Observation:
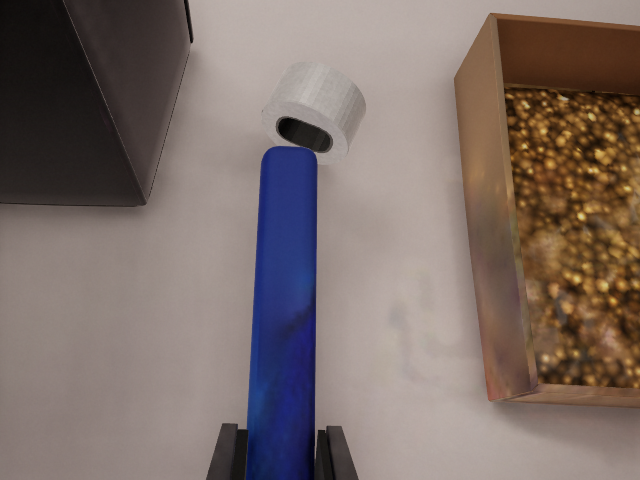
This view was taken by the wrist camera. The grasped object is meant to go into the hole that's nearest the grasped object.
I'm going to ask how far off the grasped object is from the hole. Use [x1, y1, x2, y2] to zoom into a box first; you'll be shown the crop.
[120, 60, 420, 360]
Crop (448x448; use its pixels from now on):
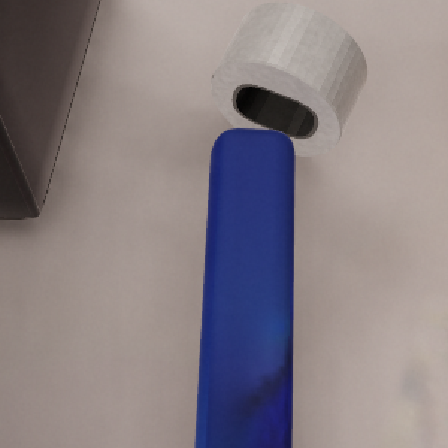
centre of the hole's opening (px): (274, 112)
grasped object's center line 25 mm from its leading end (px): (249, 235)
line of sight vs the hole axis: 58°
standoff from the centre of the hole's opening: 9.4 mm
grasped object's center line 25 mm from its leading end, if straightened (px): (207, 224)
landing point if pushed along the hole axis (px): (269, 103)
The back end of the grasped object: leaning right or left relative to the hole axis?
right
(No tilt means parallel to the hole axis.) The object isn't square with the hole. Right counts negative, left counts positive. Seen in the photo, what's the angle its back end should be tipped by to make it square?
21°
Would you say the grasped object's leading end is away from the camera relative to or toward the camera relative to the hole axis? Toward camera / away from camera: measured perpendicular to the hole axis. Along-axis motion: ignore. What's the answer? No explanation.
toward
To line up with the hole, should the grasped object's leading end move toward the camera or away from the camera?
away
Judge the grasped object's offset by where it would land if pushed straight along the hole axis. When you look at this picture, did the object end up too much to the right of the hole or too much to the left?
left
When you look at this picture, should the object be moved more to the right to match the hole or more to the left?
right
